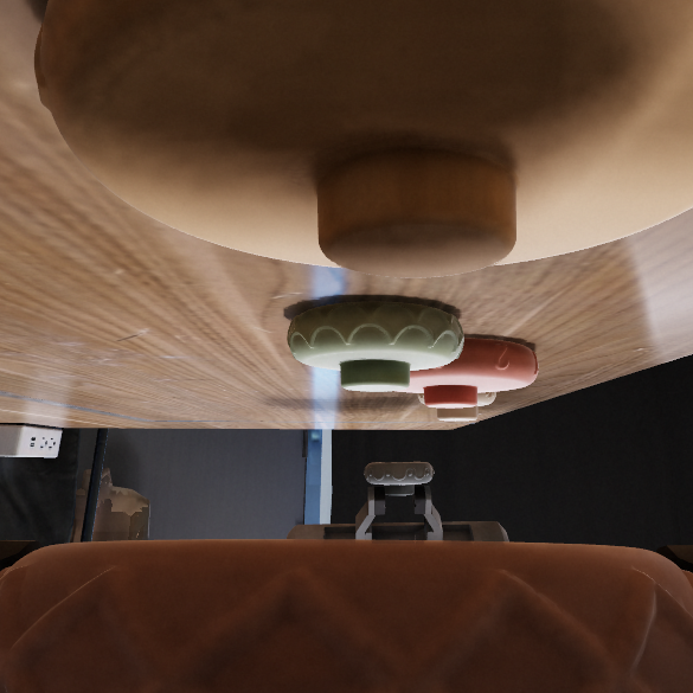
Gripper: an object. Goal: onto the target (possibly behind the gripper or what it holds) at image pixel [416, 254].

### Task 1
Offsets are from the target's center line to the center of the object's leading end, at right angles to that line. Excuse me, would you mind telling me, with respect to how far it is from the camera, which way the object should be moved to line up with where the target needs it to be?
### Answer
Nearer the camera
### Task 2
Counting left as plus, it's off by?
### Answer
8 mm
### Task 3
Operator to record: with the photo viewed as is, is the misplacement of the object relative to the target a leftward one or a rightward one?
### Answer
Leftward
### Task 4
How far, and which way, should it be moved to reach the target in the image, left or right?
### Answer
8 mm right
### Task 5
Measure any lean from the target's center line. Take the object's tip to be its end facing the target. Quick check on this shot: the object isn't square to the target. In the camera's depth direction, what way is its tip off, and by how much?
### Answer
Away from the camera, 8°
